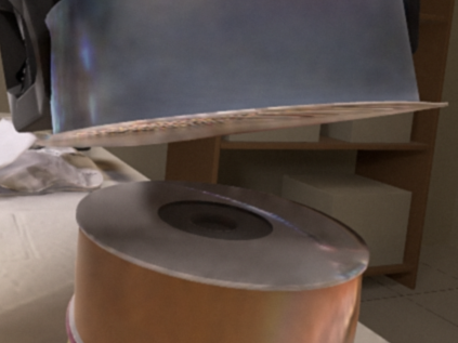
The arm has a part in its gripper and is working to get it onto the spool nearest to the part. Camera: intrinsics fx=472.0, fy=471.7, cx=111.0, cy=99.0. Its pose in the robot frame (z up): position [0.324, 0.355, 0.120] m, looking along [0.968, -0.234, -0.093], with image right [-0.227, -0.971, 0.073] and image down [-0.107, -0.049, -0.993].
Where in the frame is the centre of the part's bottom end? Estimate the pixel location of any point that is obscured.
(219, 133)
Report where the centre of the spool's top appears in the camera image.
(213, 218)
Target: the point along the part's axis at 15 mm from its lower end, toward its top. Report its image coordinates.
(212, 72)
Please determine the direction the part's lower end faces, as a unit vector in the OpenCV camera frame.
[0.10, 0.99, -0.12]
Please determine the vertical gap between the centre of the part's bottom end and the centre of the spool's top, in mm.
21.8
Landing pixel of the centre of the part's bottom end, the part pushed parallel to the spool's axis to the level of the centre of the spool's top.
(211, 222)
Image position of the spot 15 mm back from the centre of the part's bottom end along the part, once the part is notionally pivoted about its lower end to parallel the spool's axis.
(225, 70)
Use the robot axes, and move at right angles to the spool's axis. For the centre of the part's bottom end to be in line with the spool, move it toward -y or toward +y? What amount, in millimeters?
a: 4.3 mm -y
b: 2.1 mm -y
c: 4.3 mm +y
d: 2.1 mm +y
b
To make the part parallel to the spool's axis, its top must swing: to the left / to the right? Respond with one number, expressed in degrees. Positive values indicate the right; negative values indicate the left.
12
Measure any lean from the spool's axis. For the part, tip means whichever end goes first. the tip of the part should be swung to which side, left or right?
left
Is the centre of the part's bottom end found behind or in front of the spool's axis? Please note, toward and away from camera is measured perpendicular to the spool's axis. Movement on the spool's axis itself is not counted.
In front
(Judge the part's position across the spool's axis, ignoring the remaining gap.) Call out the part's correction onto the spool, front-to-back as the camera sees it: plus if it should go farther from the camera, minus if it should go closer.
+3.8 mm
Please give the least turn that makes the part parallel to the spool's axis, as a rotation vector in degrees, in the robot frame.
[7, -14, 0]
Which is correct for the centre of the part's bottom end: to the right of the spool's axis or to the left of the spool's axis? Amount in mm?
0.5 mm left
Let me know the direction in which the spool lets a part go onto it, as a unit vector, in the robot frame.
[0.00, 0.00, -1.00]
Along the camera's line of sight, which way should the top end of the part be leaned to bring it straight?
Toward the camera
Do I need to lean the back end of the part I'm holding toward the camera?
Yes.
